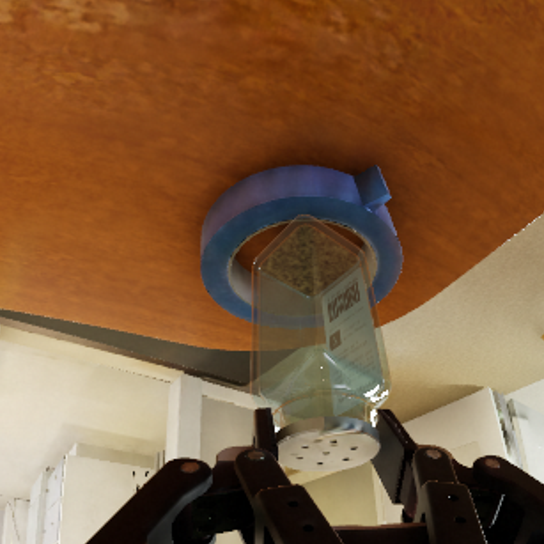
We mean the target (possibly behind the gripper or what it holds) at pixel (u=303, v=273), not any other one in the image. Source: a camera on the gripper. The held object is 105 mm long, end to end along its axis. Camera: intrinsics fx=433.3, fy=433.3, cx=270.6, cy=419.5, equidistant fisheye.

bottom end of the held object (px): (308, 255)
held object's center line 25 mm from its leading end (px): (311, 290)
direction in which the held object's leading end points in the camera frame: [-0.01, -0.89, 0.46]
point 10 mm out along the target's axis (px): (304, 287)
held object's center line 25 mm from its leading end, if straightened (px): (313, 293)
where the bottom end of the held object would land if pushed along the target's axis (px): (307, 250)
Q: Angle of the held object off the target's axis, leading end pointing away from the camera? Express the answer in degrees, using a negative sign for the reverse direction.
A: 5
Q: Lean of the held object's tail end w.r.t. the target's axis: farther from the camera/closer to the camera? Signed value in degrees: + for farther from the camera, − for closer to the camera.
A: -5
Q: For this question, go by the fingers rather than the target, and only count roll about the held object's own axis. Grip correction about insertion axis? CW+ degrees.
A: -33°
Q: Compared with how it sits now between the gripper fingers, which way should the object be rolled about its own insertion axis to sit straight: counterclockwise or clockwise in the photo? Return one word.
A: counterclockwise
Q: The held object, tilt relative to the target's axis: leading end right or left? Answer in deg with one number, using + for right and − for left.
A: 1
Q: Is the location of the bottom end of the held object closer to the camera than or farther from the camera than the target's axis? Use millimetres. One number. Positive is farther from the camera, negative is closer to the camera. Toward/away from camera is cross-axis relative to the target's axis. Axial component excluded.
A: -17.2
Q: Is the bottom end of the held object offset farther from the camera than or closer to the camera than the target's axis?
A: closer
